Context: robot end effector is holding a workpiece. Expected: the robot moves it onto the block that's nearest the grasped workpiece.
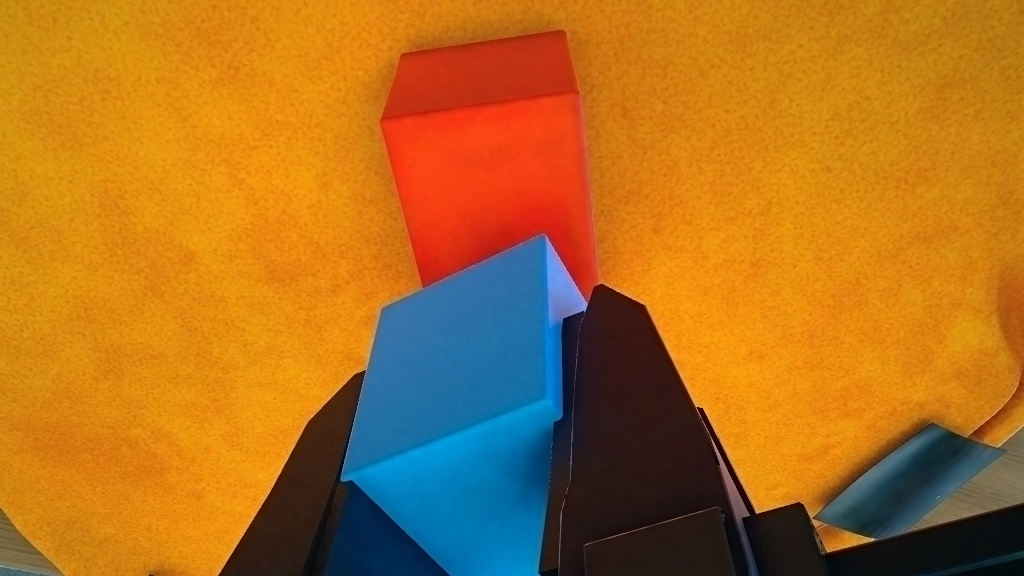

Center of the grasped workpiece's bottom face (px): [509, 344]
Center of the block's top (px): [508, 274]
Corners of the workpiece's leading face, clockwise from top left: [374, 303], [544, 231], [634, 382], [481, 434]
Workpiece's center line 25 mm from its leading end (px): [505, 487]
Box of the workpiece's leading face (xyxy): [374, 231, 634, 434]
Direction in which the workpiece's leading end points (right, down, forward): [0.02, -0.62, 0.79]
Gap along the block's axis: 17.7 mm
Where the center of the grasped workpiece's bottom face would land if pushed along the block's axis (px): [508, 274]

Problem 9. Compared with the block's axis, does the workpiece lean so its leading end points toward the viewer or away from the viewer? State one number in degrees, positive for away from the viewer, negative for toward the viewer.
-3

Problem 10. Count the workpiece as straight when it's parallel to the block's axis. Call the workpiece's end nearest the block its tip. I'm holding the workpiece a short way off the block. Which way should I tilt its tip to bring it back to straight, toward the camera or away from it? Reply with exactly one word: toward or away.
away

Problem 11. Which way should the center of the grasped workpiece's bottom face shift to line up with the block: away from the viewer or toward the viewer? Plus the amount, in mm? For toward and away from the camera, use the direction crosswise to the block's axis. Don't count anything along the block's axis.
0.0 mm

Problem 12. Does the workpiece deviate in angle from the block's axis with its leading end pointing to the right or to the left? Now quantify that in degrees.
Right, 2 deg

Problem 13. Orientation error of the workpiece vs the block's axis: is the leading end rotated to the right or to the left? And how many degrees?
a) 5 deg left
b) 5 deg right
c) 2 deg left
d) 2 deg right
d

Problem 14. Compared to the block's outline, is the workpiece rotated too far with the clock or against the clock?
against

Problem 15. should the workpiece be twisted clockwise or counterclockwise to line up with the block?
clockwise
